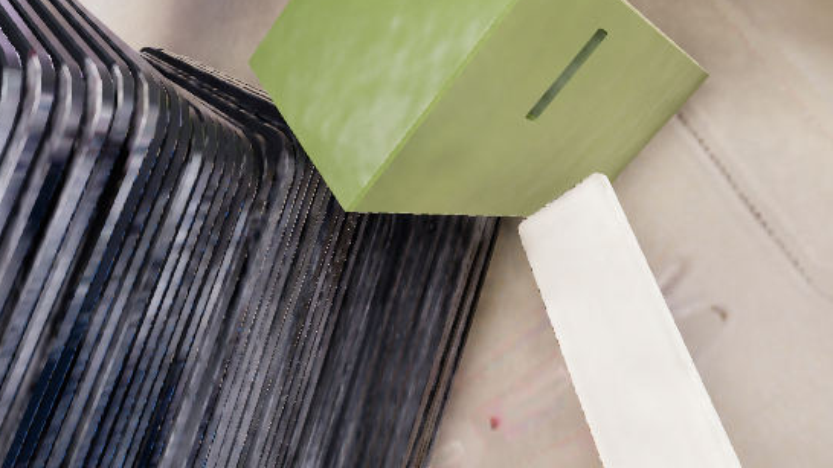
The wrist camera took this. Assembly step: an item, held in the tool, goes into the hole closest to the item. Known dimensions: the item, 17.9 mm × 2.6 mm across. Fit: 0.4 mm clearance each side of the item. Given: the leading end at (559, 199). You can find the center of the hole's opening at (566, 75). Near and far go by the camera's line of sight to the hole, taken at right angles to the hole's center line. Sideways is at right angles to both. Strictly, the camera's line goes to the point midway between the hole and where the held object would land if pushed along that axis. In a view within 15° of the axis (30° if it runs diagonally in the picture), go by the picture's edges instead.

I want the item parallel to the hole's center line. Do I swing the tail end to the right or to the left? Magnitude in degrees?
17 deg right
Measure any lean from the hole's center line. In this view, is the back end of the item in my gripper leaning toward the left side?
Yes
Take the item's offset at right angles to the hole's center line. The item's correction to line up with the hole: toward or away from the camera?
Toward
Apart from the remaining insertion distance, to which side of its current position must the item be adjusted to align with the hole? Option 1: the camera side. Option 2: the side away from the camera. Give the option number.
1
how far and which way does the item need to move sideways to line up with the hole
14.3 mm right
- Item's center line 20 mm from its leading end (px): (606, 313)
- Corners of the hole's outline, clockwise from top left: (600, 27), (608, 33), (534, 121), (523, 118)
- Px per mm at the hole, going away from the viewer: 3.1
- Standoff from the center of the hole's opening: 10.9 mm
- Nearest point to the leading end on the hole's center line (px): (610, 121)
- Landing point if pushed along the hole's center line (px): (520, 154)
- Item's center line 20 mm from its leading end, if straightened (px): (640, 292)
